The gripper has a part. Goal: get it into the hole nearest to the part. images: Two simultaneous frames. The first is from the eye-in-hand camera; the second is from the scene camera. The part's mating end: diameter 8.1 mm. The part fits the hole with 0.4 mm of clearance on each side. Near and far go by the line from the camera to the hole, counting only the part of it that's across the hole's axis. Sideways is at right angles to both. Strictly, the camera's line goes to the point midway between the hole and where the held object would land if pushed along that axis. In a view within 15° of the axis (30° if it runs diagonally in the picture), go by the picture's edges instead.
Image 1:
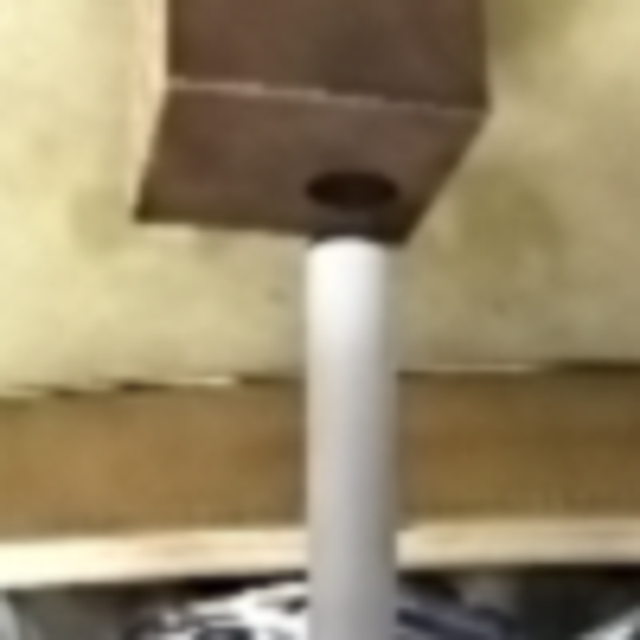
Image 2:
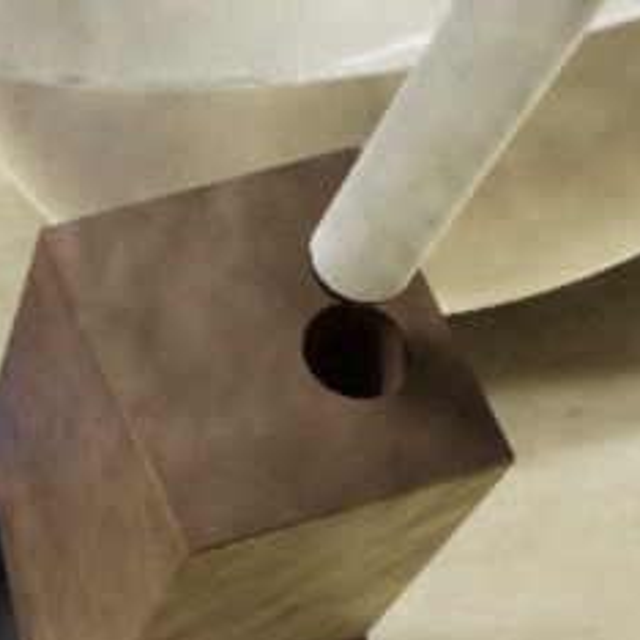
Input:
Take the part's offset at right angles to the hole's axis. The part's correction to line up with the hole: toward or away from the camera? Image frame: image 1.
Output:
Away

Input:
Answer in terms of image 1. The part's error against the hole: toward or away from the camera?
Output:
Toward

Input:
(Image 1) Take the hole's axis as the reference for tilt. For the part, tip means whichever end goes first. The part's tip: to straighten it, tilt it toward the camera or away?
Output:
Away, by 2°.

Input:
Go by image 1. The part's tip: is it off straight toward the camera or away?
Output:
Toward, by 2°.

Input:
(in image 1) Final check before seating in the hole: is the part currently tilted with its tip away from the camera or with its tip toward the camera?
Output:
It is tilted with its tip 2° toward the camera.
